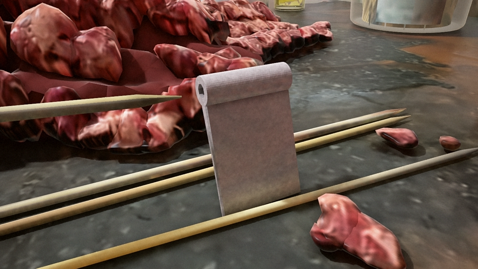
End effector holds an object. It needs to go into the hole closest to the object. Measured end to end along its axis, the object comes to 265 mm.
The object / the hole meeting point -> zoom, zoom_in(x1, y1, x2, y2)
zoom_in(90, 30, 240, 180)
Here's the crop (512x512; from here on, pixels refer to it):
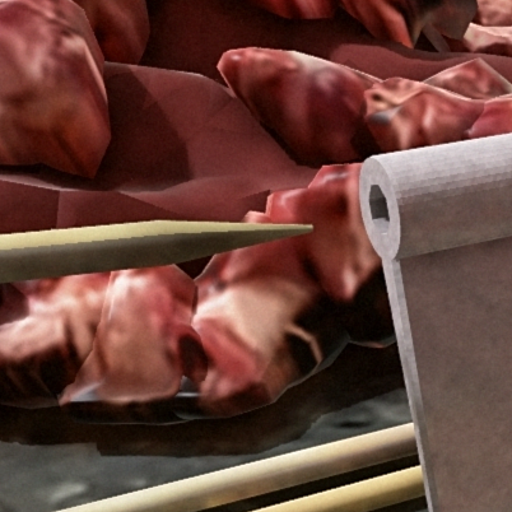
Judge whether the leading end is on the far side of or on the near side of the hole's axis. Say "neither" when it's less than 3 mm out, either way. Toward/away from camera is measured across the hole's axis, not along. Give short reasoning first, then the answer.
Leading end at (312, 228), hole at (379, 209)
Gap along the axis ≈ 7.5 mm
Pushed straight in, it lands at (375, 216)
Its miss has a component of 5.1 px to the far side
Scale that way ≈ 3.15 px/mm
Offset = 5.1 / 3.15 = 1.6 mm
Final answer: neither
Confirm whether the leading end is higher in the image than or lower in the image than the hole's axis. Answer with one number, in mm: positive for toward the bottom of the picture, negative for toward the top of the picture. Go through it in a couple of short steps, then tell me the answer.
Leading end at (312, 228), hole at (379, 209)
Gap along the axis ≈ 7.5 mm
Pushed straight in, it lands at (375, 216)
Its miss has a component of 6.3 px toward the bottom of the picture
Scale that way ≈ 9.08 px/mm
Offset = 6.3 / 9.08 = 0.7 mm
Final answer: 0.7
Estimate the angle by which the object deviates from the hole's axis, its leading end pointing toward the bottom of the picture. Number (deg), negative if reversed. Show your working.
Leading end at (312, 228)
20 mm back along its center line: (124, 246)
If it were straight, that would be at (127, 262)
The difference has a component of 15.9 px toward the top of the picture
At about 9.83 px/mm, that's 15.9 / 9.83 = 1.6 mm
Its back end leans asin(1.6 / 20) = 5° that way, so its leading end points toward the bottom of the picture
Final answer: 5
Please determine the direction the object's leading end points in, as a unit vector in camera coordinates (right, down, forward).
[0.90, -0.14, 0.42]
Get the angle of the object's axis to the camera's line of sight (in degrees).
73°
